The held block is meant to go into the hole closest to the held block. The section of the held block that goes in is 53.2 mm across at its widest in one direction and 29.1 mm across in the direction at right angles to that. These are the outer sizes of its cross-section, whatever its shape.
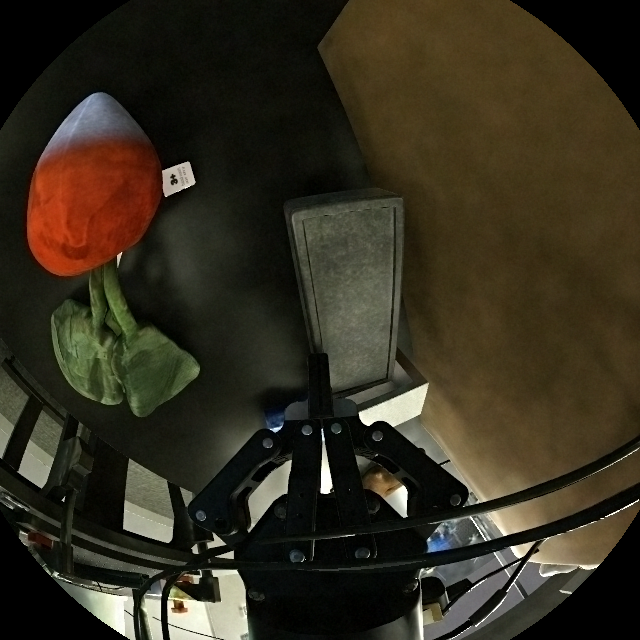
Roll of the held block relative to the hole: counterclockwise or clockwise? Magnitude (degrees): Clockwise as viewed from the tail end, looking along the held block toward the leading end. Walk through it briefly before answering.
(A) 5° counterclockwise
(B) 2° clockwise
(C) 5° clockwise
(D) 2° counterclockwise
Across its leading end, its midline runs from (320, 386) to (385, 368)
Matched to the hole, that would run from (321, 389) to (383, 366)
So it's rolled about 5° clockwise
Final answer: C
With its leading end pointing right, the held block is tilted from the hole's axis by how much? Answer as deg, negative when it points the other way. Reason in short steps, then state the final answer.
Leading end at (353, 377)
50 mm back along its center line: (350, 326)
If it were straight, that would be at (350, 323)
The difference has a component of 0.5 px right
At about 1.6 px/mm, that's 0.5 / 1.6 = 0.3 mm
Its tail end leans asin(0.3 / 50) = 0° that way
Final answer: 0
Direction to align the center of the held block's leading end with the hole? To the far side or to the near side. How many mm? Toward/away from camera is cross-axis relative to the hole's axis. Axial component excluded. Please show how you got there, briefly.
Leading end at (353, 377), hole at (372, 380)
Gap along the axis ≈ 2.4 mm
Pushed straight in, it lands at (353, 379)
Its miss has a component of 1.7 px to the far side
Scale that way ≈ 0.98 px/mm
Offset = 1.7 / 0.98 = 1.7 mm
Final answer: Near side, 1.7 mm
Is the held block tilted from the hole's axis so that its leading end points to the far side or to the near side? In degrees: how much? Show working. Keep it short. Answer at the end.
Leading end at (353, 377)
50 mm back along its center line: (350, 326)
If it were straight, that would be at (350, 323)
The difference has a component of 2.7 px to the near side
At about 0.94 px/mm, that's 2.7 / 0.94 = 2.9 mm
Its tail end leans asin(2.9 / 50) = 3° that way, so its leading end points to the far side
Final answer: Far side, 3°
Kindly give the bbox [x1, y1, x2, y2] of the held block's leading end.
[316, 356, 392, 401]
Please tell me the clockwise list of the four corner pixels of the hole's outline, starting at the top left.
(332, 379), (393, 357), (413, 381), (347, 408)
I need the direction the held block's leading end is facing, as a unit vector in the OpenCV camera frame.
[0.12, 0.79, 0.61]
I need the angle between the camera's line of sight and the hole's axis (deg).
42°
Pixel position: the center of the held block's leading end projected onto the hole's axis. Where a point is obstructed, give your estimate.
(372, 378)
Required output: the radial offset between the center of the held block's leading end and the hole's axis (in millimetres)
14.6 mm
